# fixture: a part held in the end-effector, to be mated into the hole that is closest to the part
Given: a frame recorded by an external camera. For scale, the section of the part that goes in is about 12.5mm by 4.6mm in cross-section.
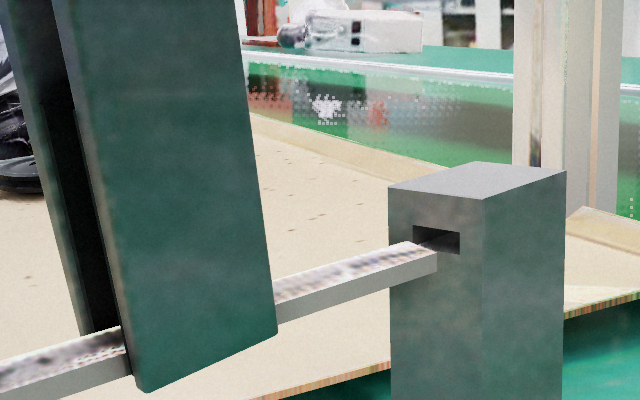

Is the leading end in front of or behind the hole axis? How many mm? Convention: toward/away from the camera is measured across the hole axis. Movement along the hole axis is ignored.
Behind, 2.8 mm

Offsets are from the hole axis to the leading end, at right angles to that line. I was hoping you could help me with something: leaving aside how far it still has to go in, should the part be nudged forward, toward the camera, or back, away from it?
forward

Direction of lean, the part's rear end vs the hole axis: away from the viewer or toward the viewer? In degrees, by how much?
Away, 13°

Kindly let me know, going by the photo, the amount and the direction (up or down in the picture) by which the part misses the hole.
Down, 2.4 mm

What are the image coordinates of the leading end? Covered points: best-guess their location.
(424, 255)

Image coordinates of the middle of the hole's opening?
(435, 239)

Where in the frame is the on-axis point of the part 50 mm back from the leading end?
(246, 309)

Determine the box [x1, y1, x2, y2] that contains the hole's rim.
[412, 224, 459, 254]

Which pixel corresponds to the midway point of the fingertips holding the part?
(180, 340)

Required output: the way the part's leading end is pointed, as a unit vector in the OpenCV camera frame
[0.80, -0.20, 0.57]

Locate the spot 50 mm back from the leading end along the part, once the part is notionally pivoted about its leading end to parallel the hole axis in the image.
(280, 310)

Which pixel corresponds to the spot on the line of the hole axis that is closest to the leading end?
(429, 242)

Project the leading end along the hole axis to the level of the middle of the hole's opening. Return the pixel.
(430, 252)

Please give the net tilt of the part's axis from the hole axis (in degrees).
13°
